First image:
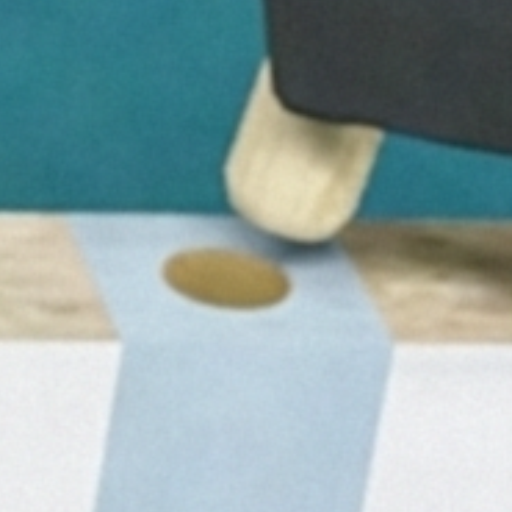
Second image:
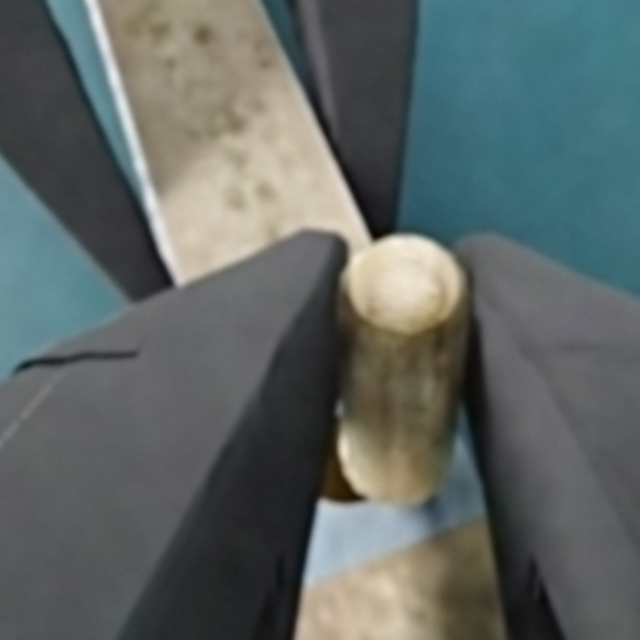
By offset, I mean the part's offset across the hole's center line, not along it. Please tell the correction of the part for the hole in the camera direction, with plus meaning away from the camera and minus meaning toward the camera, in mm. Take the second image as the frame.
+3.2 mm
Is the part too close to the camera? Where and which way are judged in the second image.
Yes.
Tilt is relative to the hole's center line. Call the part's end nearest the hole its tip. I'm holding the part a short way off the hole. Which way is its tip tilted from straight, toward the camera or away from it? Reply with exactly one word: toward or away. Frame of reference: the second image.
away
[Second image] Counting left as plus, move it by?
3.4 mm
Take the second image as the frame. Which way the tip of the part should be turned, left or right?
It should be turned to the right.
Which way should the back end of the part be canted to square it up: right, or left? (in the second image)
It should be canted left.
